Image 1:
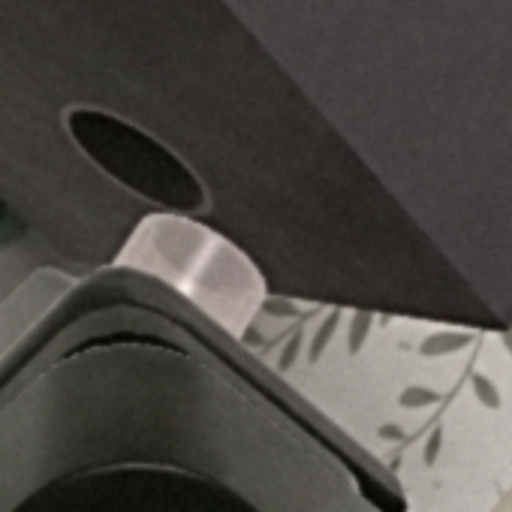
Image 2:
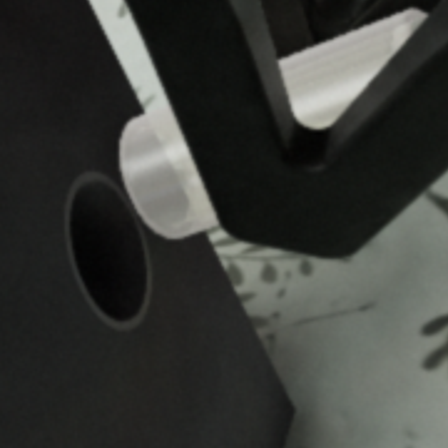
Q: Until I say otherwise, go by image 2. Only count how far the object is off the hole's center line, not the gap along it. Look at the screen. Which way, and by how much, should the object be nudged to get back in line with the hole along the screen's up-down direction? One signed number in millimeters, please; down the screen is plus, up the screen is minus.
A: +6.5 mm
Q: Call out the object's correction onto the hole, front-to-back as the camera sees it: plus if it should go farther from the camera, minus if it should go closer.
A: -10.7 mm
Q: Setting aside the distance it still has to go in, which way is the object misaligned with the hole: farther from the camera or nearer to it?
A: Farther
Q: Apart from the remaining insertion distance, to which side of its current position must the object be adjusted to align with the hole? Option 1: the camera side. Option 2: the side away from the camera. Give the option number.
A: 1
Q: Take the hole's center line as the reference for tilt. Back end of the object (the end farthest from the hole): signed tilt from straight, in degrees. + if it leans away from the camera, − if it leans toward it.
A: -5°
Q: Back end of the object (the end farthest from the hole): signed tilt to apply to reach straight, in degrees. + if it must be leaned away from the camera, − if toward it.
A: 5°
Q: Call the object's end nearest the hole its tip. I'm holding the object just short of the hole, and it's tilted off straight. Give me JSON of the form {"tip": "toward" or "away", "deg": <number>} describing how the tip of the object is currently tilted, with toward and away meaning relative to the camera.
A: {"tip": "away", "deg": 5}
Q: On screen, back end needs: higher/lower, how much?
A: Lower, 3°
